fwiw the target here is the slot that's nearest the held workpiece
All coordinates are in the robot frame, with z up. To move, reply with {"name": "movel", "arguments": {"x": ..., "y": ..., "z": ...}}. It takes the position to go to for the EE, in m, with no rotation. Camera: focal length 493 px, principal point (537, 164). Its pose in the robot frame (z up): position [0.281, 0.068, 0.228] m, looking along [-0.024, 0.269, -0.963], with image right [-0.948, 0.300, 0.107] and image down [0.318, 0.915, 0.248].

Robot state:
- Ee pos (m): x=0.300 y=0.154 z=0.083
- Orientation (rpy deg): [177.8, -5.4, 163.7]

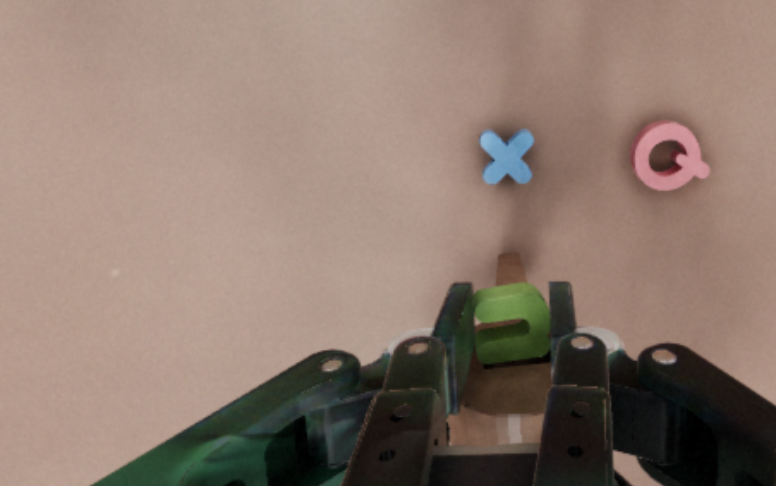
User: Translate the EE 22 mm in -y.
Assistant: {"name": "movel", "arguments": {"x": 0.300, "y": 0.132, "z": 0.083}}
